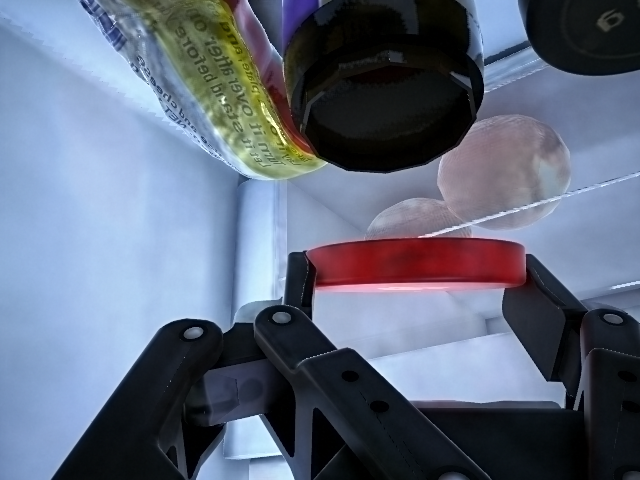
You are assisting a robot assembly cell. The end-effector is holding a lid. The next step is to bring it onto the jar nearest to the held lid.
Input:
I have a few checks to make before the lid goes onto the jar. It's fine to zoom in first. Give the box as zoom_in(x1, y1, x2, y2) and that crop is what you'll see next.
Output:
zoom_in(210, 0, 590, 380)
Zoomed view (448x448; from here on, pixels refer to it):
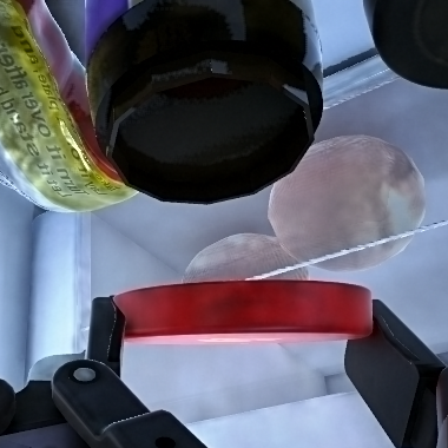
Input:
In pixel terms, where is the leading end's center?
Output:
[237, 296]
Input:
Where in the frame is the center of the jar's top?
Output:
[209, 148]
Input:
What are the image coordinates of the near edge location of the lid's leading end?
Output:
[233, 279]
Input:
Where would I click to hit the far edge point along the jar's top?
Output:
[216, 203]
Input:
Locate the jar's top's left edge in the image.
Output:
[108, 162]
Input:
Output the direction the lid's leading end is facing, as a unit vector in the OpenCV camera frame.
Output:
[-0.01, -0.99, 0.13]
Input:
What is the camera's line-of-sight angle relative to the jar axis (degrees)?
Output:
53°
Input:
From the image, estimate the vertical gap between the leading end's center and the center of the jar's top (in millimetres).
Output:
43.6 mm
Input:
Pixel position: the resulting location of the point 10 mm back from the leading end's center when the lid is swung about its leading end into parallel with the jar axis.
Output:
[241, 333]
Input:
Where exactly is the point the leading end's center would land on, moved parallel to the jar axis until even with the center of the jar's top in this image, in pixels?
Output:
[221, 157]
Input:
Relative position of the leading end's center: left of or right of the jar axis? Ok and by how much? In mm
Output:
right, 3.0 mm
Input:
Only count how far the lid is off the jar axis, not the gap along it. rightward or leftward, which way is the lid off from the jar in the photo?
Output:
rightward
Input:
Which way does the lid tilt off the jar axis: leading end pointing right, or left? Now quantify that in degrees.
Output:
right, 4°
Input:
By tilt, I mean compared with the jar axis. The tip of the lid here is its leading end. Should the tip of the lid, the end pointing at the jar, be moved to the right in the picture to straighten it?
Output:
No
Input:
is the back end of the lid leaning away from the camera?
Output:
yes
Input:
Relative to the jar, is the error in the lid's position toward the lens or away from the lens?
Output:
Away from the lens
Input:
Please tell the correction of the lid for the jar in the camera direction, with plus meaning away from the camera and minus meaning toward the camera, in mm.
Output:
-5.1 mm
